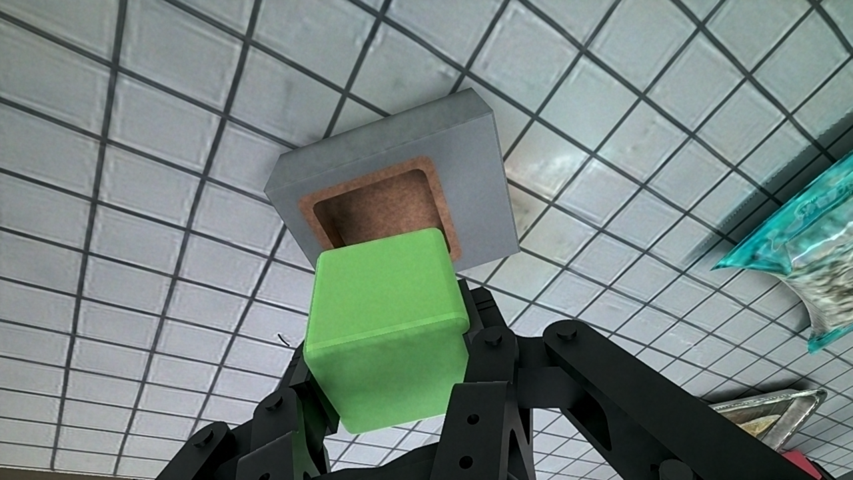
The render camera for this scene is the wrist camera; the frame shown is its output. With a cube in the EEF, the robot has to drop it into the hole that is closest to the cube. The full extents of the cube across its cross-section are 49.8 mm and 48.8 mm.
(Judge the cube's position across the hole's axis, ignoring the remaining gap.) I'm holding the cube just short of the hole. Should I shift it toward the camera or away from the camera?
I should shift it toward the camera.
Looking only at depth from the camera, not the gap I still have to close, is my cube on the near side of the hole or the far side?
It's on the far side.
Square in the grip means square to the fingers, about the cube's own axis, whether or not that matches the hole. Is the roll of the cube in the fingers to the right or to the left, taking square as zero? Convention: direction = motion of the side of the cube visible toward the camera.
Right
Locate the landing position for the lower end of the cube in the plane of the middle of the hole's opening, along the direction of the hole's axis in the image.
[387, 235]
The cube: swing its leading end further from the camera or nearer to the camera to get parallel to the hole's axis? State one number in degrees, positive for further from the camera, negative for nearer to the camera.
0
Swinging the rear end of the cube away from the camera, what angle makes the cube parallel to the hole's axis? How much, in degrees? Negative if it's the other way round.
0
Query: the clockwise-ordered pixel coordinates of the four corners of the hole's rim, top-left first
[309, 204], [423, 166], [452, 254], [356, 285]
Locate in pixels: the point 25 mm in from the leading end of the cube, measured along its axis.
[396, 325]
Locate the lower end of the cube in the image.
[391, 281]
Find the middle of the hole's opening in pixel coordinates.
[386, 231]
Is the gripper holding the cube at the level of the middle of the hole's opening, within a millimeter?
No
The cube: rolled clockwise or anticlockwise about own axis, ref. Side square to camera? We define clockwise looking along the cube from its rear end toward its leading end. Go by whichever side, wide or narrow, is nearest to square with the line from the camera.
Anticlockwise
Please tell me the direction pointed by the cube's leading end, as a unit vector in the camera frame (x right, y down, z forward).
[-0.14, -0.57, 0.81]
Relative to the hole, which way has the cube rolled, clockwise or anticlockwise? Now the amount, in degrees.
7° clockwise
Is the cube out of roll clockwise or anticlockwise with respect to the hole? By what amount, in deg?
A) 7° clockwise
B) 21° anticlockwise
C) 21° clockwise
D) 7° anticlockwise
A
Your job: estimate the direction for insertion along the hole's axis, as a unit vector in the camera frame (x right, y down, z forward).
[-0.13, -0.57, 0.81]
